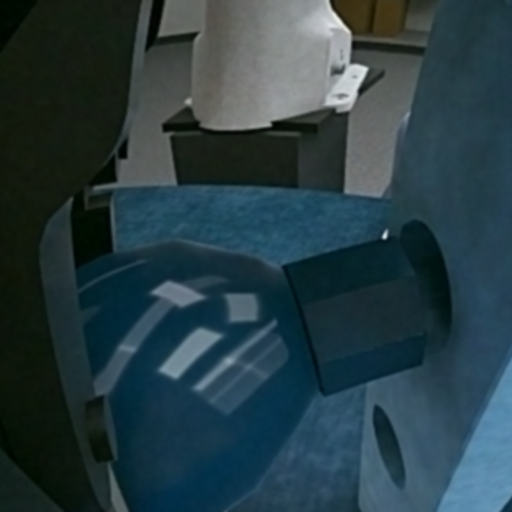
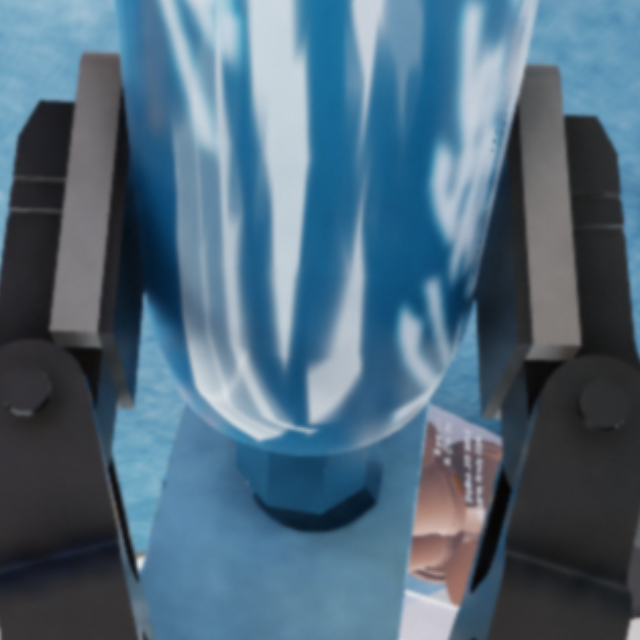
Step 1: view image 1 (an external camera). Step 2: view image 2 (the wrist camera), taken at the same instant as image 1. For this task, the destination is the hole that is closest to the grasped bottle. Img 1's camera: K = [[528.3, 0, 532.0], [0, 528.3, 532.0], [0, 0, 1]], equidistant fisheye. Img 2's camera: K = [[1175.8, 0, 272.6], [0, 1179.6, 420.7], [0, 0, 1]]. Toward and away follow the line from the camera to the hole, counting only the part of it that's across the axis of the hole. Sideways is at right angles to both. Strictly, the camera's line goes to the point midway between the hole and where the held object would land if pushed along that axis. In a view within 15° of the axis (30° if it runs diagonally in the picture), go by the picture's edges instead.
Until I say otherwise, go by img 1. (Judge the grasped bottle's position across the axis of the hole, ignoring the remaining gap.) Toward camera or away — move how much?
2 mm away from the camera.
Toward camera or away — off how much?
2 mm toward the camera.
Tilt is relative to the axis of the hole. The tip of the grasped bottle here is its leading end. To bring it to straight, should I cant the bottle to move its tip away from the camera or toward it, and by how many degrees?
Tip away from the camera, 3°
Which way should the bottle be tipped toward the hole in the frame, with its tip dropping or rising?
dropping
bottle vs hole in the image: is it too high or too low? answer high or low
low
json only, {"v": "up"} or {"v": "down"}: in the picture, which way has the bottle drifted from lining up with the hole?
{"v": "down"}
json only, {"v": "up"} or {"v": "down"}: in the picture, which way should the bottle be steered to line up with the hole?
{"v": "up"}
